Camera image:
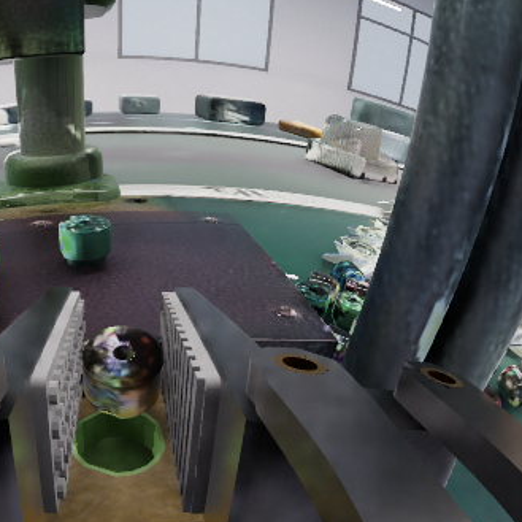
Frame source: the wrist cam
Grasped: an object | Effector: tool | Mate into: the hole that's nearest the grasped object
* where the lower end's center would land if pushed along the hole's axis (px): (122, 409)
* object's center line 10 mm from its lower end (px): (122, 371)
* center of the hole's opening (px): (118, 439)
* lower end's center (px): (122, 397)
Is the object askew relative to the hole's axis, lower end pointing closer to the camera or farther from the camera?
farther
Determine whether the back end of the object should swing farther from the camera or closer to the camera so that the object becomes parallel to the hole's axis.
farther
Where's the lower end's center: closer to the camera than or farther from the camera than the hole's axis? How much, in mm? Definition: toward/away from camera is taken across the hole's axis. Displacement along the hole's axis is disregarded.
10.5 mm farther
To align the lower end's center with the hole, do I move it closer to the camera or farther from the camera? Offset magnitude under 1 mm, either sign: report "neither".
closer
